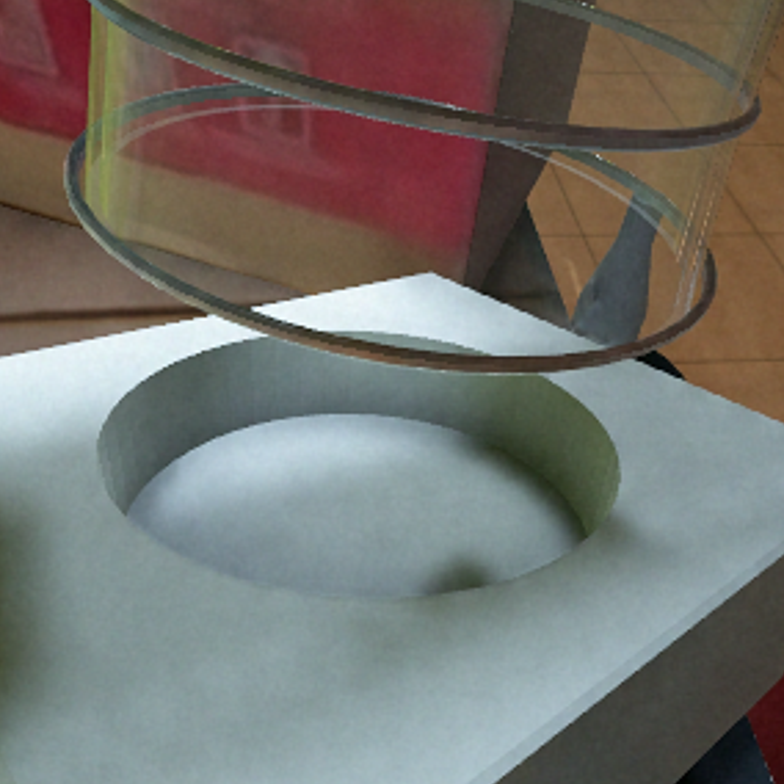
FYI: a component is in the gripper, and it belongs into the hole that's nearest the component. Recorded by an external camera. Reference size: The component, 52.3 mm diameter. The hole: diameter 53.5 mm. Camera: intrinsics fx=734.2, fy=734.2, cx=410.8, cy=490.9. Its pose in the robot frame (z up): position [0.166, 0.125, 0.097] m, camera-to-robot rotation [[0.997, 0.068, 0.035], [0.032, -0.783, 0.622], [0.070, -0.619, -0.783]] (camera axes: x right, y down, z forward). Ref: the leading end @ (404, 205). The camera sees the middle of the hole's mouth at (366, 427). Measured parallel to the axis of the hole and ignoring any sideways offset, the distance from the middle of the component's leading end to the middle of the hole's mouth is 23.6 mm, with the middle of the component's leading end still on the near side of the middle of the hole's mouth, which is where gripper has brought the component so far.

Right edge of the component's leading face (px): (696, 254)
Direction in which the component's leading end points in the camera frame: [-0.16, 0.73, 0.67]
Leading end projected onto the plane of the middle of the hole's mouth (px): (388, 445)
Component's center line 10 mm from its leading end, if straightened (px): (413, 70)
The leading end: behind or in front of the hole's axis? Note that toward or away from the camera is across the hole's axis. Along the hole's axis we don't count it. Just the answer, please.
In front
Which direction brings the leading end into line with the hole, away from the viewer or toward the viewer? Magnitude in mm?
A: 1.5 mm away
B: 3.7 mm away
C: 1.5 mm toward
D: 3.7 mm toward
B
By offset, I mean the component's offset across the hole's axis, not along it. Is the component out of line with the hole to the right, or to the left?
right
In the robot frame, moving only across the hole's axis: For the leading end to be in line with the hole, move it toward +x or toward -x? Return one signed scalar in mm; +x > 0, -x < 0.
-2.5
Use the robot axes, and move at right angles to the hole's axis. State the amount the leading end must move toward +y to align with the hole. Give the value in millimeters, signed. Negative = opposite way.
3.4
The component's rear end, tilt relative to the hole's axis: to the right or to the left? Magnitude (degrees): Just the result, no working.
Right, 5 deg
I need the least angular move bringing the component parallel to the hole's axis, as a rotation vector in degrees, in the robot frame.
[-8, -5, 2]
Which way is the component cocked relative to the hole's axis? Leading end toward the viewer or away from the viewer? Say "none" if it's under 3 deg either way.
Away
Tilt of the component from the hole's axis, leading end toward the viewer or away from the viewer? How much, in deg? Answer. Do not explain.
Away, 9 deg
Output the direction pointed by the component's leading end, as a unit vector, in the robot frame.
[-0.09, -0.16, -0.98]
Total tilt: 10 deg
